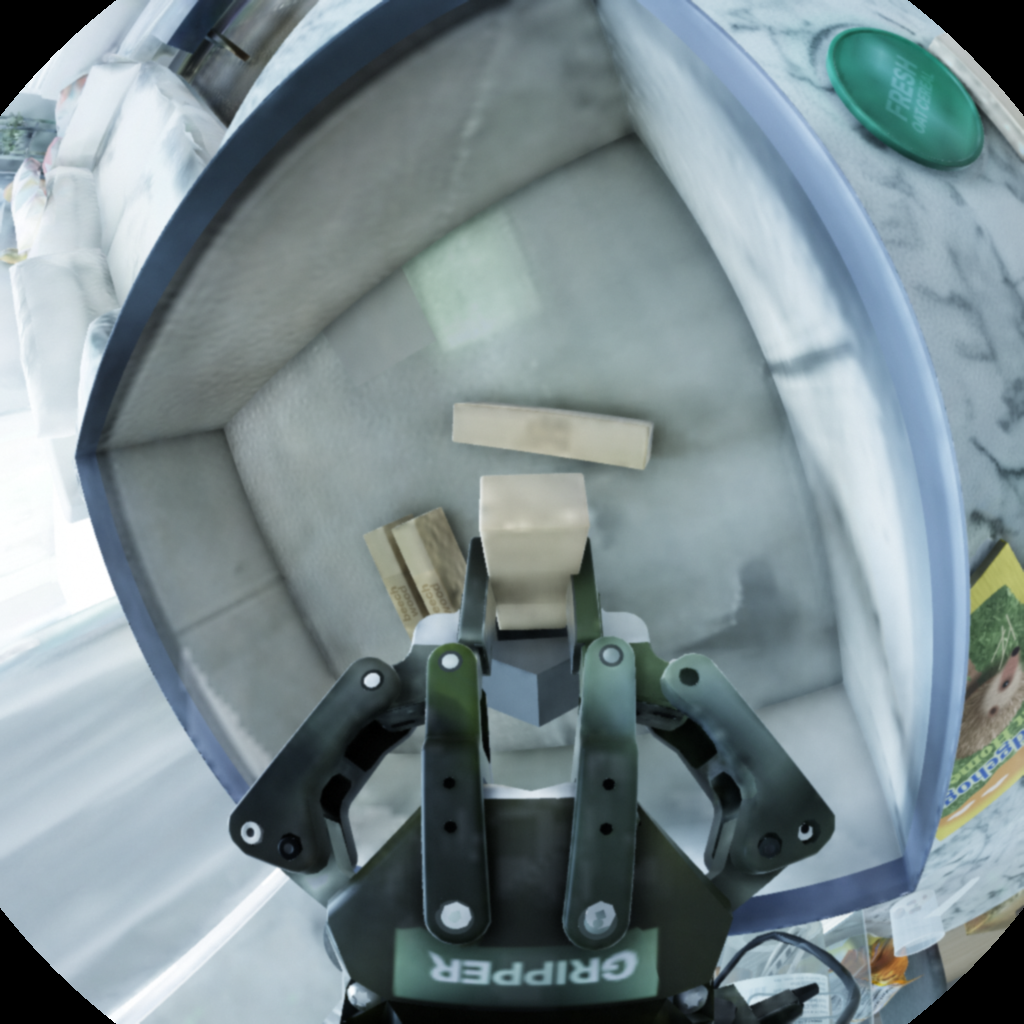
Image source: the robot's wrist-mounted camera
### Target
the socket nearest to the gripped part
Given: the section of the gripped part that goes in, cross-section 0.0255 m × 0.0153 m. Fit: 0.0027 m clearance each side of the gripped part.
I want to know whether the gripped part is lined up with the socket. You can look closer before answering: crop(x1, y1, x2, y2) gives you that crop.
crop(360, 320, 730, 690)
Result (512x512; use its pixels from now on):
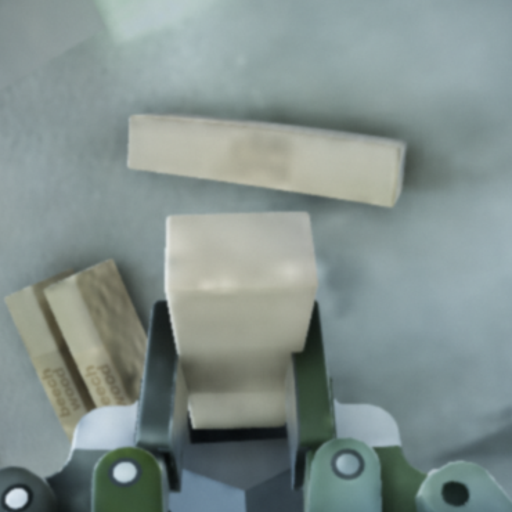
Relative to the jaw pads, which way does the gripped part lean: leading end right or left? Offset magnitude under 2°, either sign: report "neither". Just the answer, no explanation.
neither
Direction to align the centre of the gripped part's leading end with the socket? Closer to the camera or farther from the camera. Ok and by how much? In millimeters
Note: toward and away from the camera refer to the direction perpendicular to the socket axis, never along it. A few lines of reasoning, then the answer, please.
Leading end at (237, 402), socket at (239, 416)
Gap along the axis ≈ 5.3 mm
Pushed straight in, it lands at (238, 417)
Its miss has a component of 1.0 px closer to the camera
Scale that way ≈ 2.31 px/mm
Offset = 1.0 / 2.31 = 0.4 mm
=> 0.4 mm farther
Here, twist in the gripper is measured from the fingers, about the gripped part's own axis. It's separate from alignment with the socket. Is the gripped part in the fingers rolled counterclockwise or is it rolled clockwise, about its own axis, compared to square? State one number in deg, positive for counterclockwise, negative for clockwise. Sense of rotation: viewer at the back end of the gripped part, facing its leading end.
+1
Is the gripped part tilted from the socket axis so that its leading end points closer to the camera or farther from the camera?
farther
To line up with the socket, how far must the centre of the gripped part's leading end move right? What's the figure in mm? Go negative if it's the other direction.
+0.3
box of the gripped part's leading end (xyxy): [191, 375, 285, 430]
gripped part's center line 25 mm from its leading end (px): (236, 367)
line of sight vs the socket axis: 50°
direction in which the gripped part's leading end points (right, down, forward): [0.06, 0.53, 0.85]
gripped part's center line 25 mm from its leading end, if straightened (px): (233, 325)
